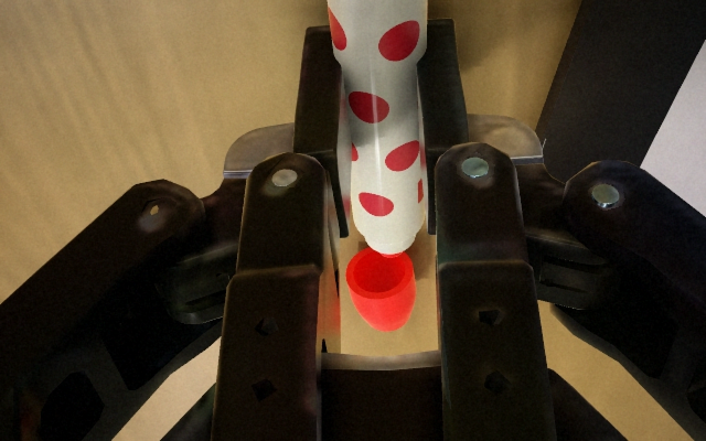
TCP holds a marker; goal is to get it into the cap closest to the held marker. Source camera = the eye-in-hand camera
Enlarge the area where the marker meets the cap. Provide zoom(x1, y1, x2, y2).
zoom(250, 90, 480, 320)
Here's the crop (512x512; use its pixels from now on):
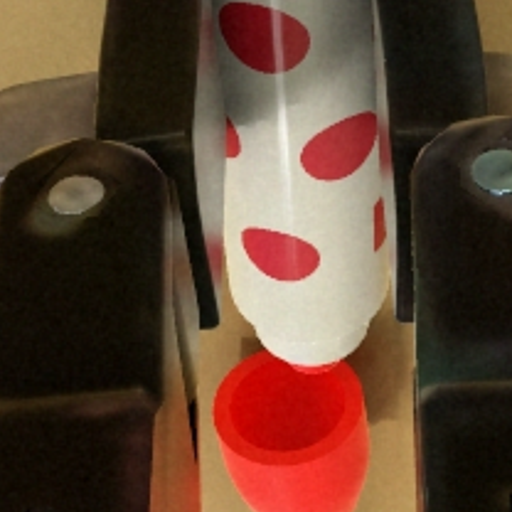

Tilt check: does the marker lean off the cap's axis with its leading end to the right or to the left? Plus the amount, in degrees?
Left, 4°

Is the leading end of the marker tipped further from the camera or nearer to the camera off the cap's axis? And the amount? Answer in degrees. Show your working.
If it were straight, the marker would be seen about 39° from end-on
It's seen about 32° from end-on
Its rear end leans 39 - 32 = 7° nearer to the camera, so its leading end points further from the camera
So: Further, 7°

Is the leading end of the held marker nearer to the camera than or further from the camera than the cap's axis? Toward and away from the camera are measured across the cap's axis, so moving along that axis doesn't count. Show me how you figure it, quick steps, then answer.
Leading end at (313, 354), cap at (287, 404)
Gap along the axis ≈ 6.6 mm
Pushed straight in, it lands at (320, 390)
Its miss has a component of 7.0 px further from the camera
Scale that way ≈ 6.89 px/mm
Offset = 7.0 / 6.89 = 1.0 mm
So: Further

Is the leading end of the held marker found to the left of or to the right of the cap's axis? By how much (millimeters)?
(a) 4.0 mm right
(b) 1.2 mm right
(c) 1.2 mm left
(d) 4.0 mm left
a

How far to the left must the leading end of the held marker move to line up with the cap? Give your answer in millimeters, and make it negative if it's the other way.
4.0
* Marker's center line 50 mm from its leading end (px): (297, 55)
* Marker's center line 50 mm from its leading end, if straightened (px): (248, 13)
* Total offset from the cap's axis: 4.2 mm
